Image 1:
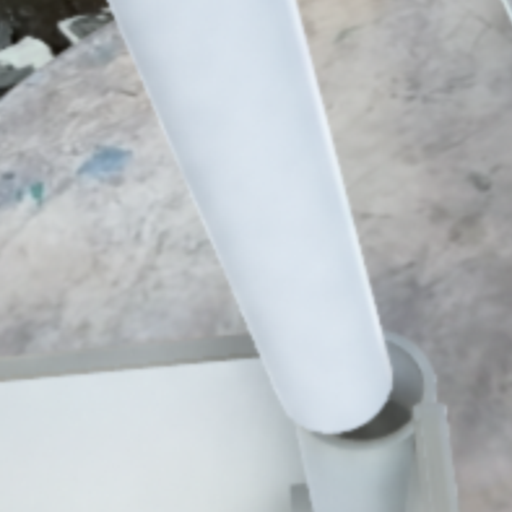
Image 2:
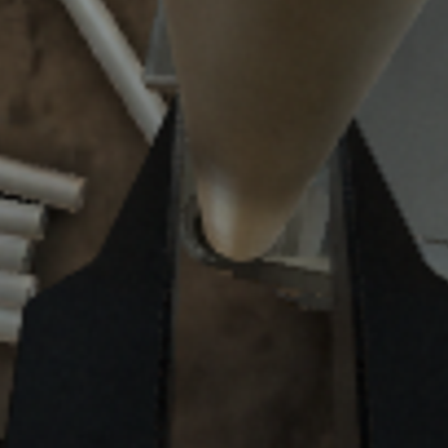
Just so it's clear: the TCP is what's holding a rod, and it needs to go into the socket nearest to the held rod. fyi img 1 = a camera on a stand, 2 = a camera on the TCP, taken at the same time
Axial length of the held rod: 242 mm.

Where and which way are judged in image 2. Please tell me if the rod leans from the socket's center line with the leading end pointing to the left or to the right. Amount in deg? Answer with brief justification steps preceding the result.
Leading end at (242, 220)
50 mm back along its center line: (246, 195)
If it were straight, that would be at (212, 193)
The difference has a component of 33.9 px to the right
At about 6.8 px/mm, that's 33.9 / 6.8 = 5.0 mm
Its tail end leans asin(5.0 / 50) = 6° that way, so its leading end points to the left
Final answer: 6° left
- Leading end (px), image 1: (335, 383)
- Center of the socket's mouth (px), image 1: (362, 386)
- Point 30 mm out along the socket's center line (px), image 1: (346, 234)
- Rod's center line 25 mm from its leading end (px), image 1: (294, 263)
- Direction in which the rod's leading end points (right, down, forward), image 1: [0.15, 0.53, 0.83]
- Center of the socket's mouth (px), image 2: (225, 219)
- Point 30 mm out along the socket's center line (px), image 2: (207, 204)
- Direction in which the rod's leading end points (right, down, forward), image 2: [0.05, 0.14, 0.99]
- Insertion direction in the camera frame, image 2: [0.15, 0.15, 0.98]
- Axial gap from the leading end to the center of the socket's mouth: 2.0 mm
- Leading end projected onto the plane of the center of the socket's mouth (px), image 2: (242, 221)
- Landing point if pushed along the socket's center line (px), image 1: (336, 391)
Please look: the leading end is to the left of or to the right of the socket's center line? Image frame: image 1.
Left
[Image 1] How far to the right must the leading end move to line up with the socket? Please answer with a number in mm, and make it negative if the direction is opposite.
3.3
